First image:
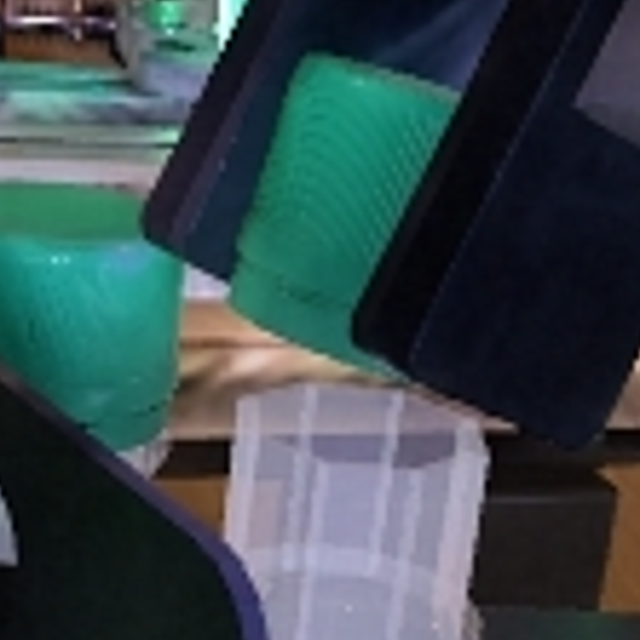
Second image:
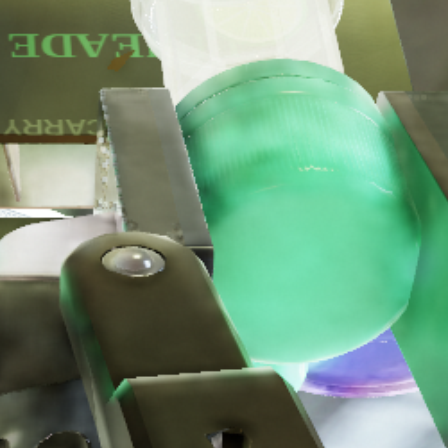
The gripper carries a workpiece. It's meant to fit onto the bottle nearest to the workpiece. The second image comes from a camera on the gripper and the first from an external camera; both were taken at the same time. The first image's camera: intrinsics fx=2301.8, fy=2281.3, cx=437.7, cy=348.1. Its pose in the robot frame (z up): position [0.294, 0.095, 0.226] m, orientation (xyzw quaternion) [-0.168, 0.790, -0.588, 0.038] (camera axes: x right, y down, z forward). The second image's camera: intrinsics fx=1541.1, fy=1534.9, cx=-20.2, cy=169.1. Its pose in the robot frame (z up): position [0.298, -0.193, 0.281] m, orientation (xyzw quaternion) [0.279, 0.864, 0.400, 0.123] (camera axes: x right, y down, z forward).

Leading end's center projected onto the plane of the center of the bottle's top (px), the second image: (260, 108)
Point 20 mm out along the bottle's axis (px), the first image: (395, 187)

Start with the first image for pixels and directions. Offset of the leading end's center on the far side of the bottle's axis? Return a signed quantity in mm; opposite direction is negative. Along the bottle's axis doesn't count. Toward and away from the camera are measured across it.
0

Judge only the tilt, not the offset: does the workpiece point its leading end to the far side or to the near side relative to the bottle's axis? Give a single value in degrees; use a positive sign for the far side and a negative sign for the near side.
-8

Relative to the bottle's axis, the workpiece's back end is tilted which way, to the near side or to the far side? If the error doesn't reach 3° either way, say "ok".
Far side
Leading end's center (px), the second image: (268, 154)
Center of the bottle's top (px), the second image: (258, 111)

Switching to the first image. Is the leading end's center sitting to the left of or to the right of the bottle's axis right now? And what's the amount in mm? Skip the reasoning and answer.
0 mm
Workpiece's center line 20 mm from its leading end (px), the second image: (298, 273)
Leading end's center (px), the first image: (378, 346)
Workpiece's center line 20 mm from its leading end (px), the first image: (455, 106)
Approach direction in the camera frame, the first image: [-0.14, 0.94, 0.31]

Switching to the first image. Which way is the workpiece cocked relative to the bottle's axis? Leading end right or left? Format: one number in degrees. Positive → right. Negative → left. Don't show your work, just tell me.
-10

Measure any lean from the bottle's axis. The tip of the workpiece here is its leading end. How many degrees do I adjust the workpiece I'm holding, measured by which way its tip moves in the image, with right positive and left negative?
10°
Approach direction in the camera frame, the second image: [-0.01, -0.76, 0.65]
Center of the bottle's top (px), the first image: (362, 426)
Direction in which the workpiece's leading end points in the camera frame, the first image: [-0.30, 0.94, 0.16]
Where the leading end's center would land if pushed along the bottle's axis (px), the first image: (367, 426)
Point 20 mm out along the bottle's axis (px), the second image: (283, 251)
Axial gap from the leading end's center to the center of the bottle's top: 7 mm
